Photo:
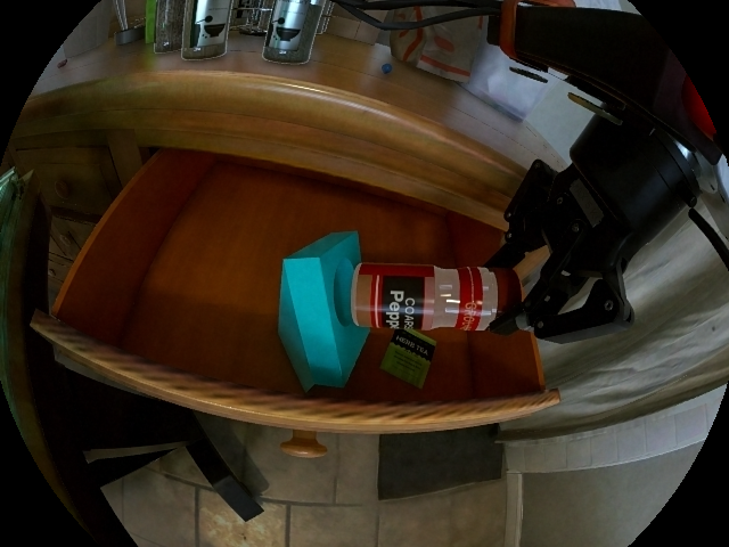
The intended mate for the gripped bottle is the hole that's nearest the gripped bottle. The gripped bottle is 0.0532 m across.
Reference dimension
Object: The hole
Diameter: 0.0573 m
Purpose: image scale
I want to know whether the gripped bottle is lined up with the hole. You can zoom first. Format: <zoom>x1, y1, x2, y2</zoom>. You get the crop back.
<zoom>260, 130, 570, 440</zoom>
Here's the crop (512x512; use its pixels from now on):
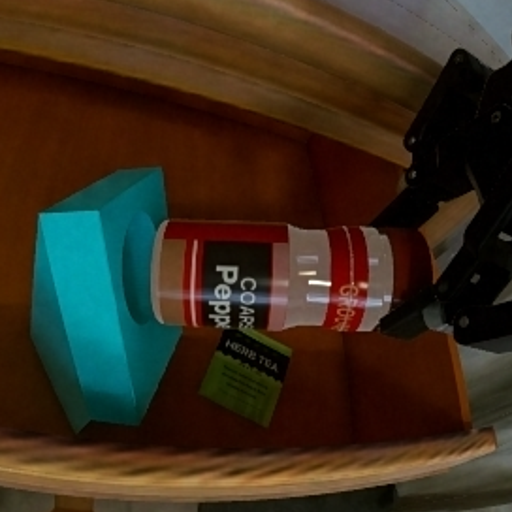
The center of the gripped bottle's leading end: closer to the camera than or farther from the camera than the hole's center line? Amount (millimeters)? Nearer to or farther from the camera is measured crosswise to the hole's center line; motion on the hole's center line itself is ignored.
Hard to tell from this view: probably between 1.0 mm closer and 11.0 mm farther. A closer look or another angle would help.
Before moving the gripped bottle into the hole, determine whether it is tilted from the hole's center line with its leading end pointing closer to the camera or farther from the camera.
closer
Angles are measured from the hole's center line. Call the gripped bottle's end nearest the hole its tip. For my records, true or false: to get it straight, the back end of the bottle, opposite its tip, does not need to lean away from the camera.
True
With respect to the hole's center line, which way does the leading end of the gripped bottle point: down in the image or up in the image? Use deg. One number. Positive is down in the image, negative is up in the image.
-3
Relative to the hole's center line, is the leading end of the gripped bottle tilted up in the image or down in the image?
up
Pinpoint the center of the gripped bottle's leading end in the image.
x=160, y=271
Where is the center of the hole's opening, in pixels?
x=143, y=268
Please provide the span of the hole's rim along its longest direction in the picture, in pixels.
114
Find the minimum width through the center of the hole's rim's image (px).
39
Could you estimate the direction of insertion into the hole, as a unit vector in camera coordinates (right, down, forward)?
[-0.96, 0.03, 0.27]
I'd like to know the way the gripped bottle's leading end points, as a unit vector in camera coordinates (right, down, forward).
[-0.98, -0.03, 0.18]
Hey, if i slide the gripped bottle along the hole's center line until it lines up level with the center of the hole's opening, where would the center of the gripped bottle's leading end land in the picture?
x=145, y=271
